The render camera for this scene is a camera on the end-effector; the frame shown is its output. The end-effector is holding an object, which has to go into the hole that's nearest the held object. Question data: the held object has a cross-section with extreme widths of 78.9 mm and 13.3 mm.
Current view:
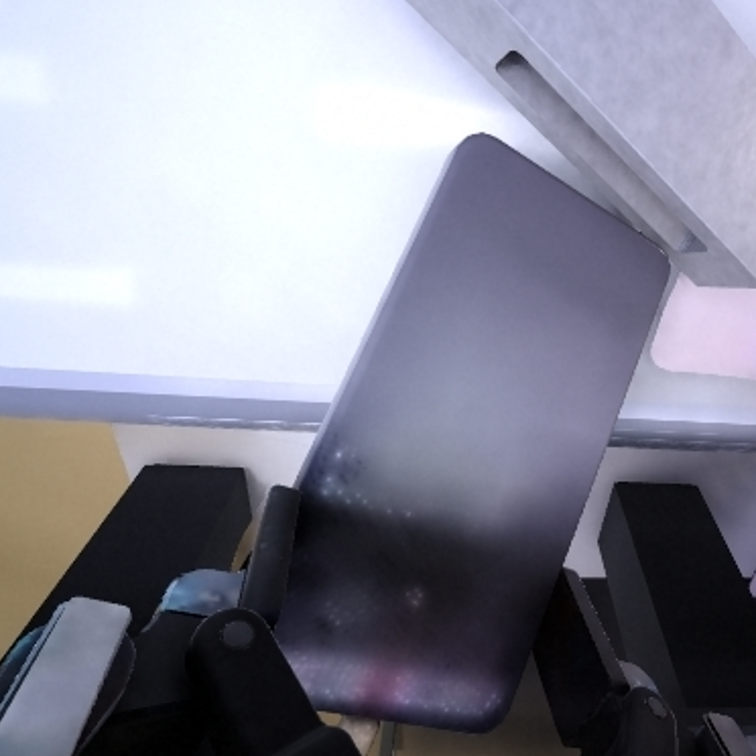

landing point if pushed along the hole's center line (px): [586, 180]
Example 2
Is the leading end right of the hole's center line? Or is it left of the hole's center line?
left
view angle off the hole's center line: 61°
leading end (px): [574, 197]
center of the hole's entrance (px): [607, 164]
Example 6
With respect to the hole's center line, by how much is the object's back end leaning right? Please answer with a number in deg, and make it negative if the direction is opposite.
11
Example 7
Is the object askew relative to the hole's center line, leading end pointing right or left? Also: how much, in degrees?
left, 11°
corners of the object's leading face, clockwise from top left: [467, 139], [484, 125], [672, 250], [646, 254]
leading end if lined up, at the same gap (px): [594, 183]
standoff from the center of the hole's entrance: 6.8 mm
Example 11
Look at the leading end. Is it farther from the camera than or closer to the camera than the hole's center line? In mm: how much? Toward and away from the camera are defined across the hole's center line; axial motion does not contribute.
farther, 14.8 mm
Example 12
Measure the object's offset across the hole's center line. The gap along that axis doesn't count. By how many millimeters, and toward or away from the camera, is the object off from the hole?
14.8 mm away from the camera.
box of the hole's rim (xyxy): [491, 46, 711, 253]
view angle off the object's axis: 66°
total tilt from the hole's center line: 11°
